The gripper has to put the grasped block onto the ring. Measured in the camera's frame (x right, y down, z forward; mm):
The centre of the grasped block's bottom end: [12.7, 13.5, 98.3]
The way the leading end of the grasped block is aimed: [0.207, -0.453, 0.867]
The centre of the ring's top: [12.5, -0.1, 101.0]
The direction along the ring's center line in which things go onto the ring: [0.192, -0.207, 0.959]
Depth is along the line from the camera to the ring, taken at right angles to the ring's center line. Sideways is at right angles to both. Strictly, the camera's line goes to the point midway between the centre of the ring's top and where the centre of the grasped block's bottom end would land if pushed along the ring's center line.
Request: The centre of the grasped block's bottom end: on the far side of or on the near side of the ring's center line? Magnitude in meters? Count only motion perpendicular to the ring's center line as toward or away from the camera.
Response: 0.0121 m to the far side
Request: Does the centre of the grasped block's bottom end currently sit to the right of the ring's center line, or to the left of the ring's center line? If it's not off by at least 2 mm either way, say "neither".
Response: Right
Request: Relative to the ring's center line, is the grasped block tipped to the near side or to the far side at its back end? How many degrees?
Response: 15° to the far side
